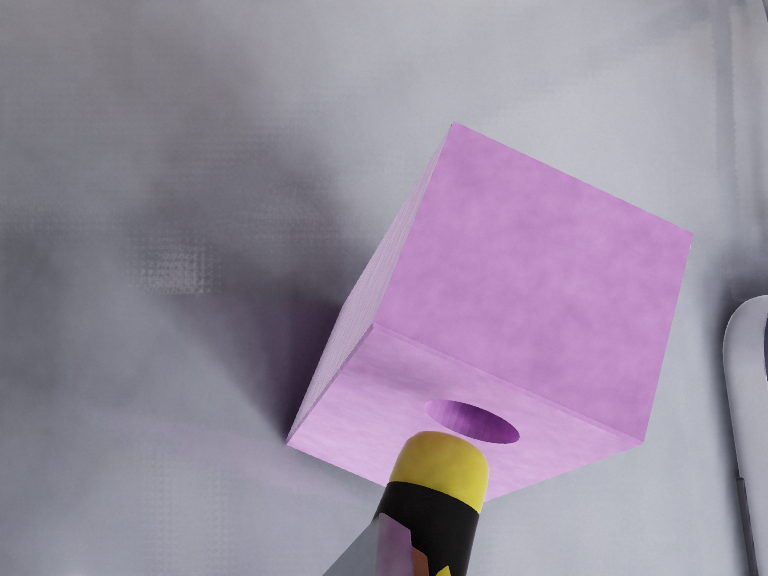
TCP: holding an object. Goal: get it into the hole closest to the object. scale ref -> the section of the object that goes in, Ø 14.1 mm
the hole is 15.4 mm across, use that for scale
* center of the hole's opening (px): (471, 422)
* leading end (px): (452, 439)
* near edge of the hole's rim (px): (476, 406)
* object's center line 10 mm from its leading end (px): (431, 505)
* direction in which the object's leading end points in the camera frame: [0.33, -0.85, 0.41]

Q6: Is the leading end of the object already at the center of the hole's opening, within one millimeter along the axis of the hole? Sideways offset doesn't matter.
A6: no
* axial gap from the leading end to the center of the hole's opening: 5.9 mm
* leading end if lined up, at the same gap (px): (459, 457)
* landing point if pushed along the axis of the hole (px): (464, 403)

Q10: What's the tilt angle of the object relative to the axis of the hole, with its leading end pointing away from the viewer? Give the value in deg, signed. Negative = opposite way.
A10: 0

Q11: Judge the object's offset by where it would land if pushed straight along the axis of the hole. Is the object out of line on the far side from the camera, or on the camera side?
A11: On the camera side, 7.3 mm.

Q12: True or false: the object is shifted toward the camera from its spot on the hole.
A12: True

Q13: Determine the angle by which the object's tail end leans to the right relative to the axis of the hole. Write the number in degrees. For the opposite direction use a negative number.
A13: 1
